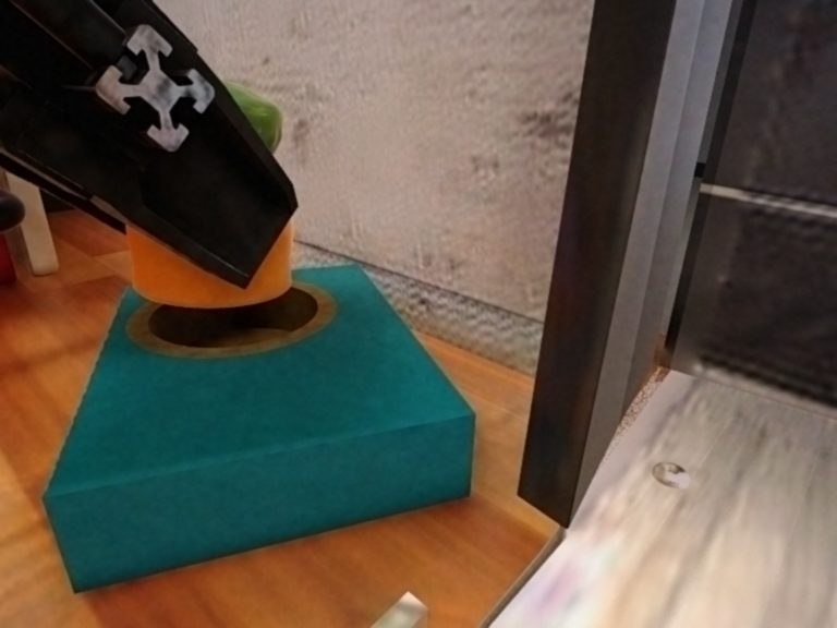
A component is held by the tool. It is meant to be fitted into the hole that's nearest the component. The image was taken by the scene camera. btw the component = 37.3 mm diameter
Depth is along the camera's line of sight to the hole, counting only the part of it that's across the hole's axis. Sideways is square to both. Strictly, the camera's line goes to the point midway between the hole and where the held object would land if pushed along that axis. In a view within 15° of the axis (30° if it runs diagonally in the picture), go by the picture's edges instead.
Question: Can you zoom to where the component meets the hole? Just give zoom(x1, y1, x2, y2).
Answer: zoom(10, 130, 400, 520)
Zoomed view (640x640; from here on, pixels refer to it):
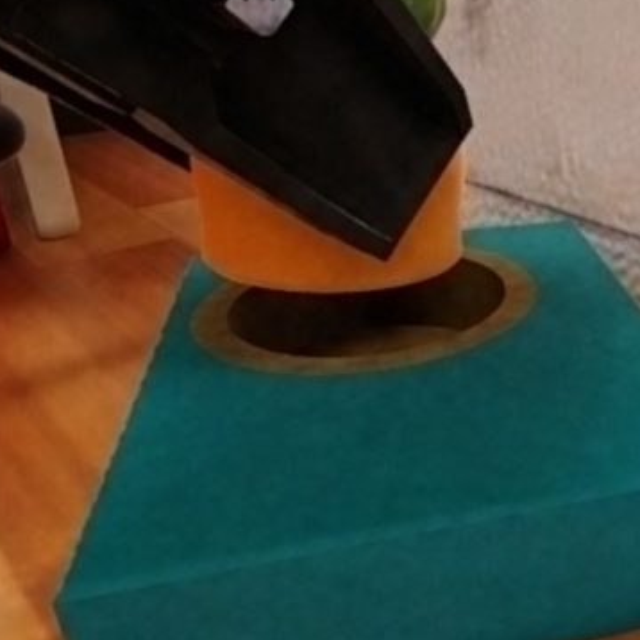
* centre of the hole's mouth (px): (372, 296)
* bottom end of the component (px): (338, 253)
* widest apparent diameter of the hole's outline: 279 px
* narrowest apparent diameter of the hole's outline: 102 px
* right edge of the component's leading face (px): (461, 250)
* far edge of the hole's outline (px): (364, 252)
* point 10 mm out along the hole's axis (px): (364, 237)
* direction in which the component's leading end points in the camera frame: [-0.09, 0.94, 0.34]
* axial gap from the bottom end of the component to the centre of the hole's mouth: 8.0 mm
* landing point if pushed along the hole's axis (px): (345, 301)
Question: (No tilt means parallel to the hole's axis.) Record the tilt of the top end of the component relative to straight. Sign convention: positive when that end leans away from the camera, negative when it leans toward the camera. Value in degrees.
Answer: 2°
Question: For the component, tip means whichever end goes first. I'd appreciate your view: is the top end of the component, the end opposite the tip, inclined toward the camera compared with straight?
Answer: No
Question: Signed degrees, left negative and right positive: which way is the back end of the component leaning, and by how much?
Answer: +5°
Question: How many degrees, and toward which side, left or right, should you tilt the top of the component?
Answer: 5 degrees, left
